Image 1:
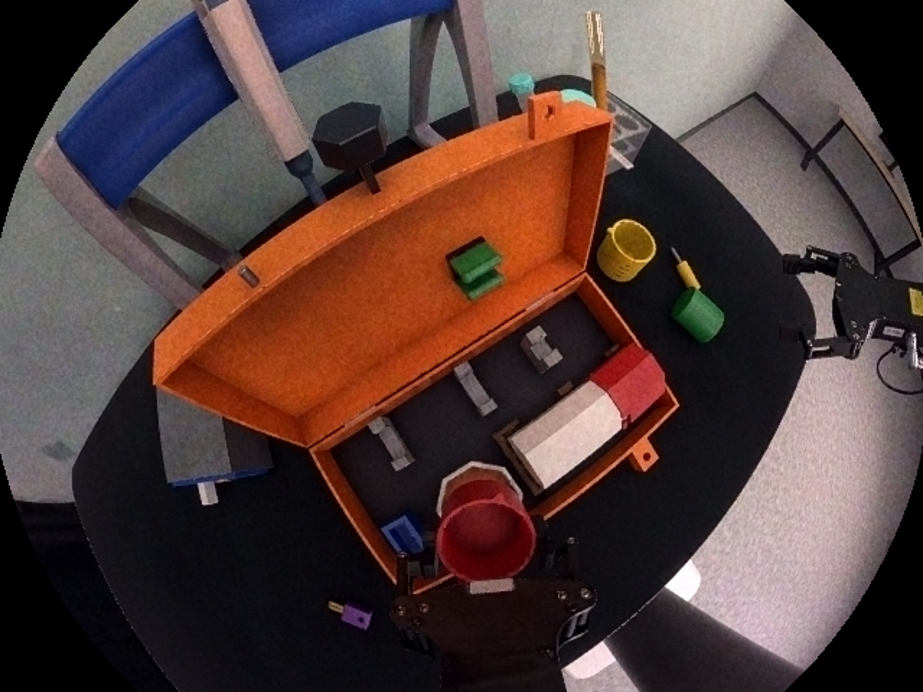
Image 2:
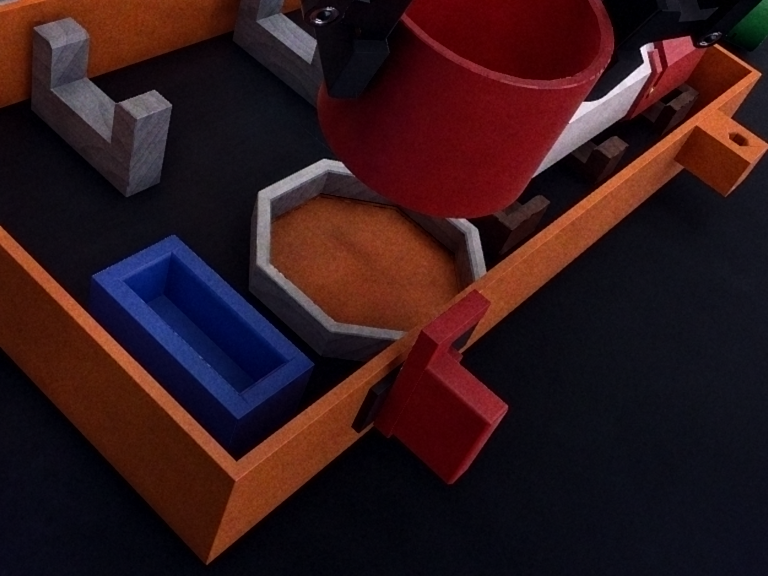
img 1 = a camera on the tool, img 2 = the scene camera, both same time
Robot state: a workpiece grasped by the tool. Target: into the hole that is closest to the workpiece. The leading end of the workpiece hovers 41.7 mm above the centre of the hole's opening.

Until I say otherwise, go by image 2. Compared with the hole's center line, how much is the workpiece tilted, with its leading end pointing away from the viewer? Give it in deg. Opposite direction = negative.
6
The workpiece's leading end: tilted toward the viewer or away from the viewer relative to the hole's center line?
away
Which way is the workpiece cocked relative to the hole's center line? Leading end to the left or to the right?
left
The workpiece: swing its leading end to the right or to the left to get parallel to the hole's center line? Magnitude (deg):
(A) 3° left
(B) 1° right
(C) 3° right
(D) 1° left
C
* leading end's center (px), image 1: (483, 517)
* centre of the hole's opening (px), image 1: (479, 503)
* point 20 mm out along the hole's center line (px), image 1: (480, 509)
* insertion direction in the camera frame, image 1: [0.02, 0.25, 0.97]
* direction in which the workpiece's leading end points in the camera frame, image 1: [0.02, 0.14, 0.99]
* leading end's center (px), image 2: (426, 130)
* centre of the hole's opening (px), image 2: (375, 244)
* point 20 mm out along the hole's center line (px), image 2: (397, 192)
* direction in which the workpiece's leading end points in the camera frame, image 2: [-0.32, 0.56, 0.76]
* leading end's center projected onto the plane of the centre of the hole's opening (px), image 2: (378, 246)
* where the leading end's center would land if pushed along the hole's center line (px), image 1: (480, 504)
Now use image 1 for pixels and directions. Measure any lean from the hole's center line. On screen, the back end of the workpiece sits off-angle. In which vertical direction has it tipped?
Down
